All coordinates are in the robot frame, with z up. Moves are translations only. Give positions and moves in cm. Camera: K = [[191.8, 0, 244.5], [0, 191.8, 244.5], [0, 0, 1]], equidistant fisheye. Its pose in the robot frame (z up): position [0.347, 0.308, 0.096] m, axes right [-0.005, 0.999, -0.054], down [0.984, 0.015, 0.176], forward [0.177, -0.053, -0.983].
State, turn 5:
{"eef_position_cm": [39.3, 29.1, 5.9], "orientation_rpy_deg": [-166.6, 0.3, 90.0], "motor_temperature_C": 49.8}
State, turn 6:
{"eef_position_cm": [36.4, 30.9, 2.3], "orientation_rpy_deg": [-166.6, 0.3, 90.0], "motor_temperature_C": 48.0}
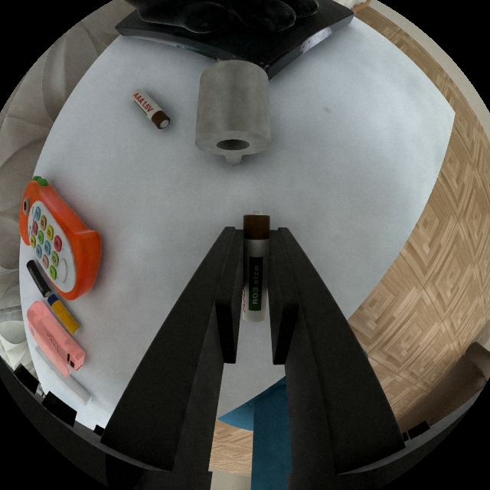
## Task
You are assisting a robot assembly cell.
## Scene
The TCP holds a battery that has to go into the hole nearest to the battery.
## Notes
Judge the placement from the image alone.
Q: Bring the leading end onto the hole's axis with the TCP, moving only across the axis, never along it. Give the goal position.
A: [36.4, 30.0, 2.0]
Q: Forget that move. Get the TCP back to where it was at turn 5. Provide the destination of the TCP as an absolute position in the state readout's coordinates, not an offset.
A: [39.3, 29.1, 5.9]
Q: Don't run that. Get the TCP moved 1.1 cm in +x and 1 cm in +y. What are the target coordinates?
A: [37.5, 31.9, 2.3]
